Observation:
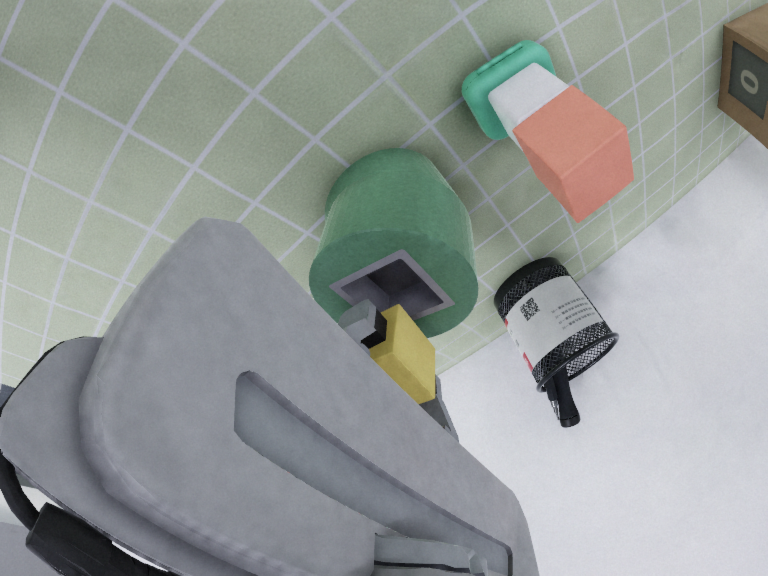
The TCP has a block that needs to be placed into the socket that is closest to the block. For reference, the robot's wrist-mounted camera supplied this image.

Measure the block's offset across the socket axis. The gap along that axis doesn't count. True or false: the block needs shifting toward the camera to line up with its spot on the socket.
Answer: True
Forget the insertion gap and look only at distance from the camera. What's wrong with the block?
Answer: Too far from the camera.
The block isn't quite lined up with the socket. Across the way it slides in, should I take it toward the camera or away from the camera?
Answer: toward
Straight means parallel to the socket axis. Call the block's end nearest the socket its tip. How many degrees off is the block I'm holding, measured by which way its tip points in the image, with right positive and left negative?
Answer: 3°
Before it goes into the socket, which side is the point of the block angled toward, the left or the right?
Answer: It's angled toward the right.
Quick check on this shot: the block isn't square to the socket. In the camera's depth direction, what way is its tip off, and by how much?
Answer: Away from the camera, 14°
